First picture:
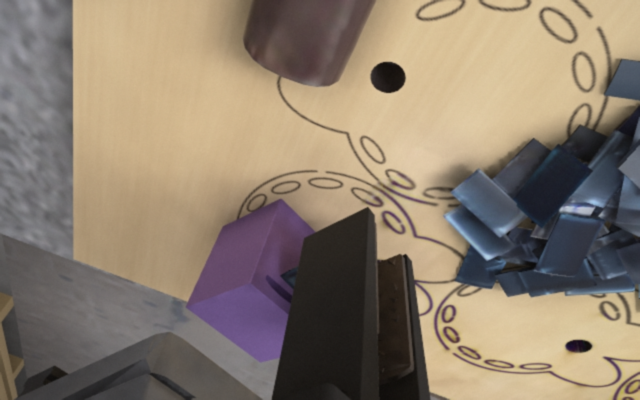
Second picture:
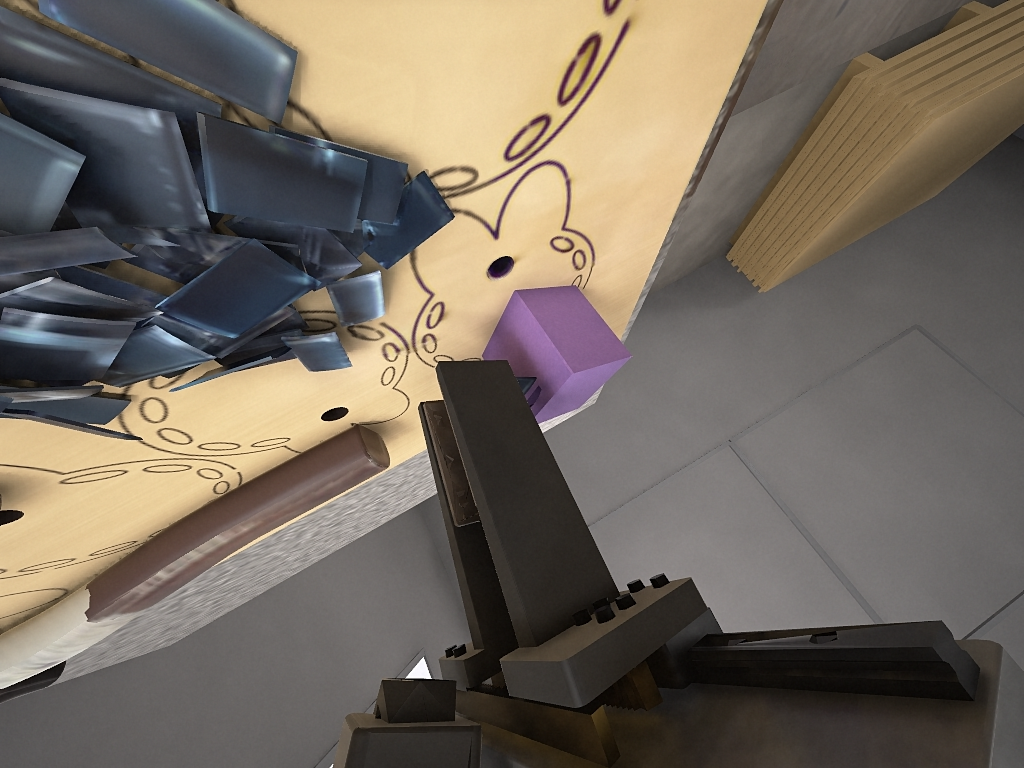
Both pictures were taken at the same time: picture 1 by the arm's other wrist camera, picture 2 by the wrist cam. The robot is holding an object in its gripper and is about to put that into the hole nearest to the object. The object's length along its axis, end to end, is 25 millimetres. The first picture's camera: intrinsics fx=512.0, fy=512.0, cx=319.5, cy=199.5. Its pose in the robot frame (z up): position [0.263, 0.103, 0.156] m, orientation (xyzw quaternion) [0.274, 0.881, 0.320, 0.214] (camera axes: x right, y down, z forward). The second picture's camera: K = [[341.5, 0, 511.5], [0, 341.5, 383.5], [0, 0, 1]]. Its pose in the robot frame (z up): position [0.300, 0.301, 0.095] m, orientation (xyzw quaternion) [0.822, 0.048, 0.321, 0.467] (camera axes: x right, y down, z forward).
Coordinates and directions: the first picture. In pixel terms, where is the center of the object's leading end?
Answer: x=293, y=288

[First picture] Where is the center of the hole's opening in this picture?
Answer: x=282, y=292

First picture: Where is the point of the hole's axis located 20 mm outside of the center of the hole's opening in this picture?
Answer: x=325, y=277

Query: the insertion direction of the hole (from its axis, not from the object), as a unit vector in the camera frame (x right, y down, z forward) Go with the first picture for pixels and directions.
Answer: [-0.76, 0.35, 0.55]

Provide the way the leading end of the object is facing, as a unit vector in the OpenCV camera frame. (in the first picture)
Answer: [-0.80, 0.48, 0.35]

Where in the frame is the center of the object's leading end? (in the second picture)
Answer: x=528, y=389

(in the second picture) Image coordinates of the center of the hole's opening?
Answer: x=531, y=400

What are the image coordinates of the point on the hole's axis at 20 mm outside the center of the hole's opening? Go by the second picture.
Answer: x=491, y=414

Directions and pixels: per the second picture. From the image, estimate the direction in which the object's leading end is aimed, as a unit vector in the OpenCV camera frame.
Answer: [0.87, 0.00, 0.49]

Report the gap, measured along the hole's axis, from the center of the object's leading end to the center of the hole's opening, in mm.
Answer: 1

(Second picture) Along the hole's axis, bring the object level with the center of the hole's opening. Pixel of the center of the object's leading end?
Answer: x=530, y=388

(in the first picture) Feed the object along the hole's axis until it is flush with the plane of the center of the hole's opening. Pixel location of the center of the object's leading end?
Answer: x=291, y=289

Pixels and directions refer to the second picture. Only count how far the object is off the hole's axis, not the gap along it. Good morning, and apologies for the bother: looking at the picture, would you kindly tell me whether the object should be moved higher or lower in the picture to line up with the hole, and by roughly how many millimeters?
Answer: Lower, by 5 mm

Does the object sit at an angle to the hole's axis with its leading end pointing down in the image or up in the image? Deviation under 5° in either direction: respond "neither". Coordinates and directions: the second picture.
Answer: Down

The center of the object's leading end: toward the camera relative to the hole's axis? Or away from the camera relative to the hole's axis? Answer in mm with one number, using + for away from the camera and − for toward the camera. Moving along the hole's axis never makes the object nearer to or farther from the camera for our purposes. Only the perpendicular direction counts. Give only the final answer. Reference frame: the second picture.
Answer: -2

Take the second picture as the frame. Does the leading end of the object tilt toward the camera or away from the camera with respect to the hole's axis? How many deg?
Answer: 4° toward

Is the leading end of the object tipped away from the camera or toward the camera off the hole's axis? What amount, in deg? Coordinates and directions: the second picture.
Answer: 4° toward

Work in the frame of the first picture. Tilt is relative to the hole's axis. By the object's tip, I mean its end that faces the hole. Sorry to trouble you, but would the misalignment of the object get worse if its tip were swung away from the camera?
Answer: No

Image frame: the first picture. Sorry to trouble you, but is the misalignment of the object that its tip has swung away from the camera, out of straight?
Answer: No

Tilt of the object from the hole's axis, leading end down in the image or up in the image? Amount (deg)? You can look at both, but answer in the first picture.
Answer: 8° down

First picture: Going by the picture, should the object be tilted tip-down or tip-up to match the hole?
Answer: tip-up
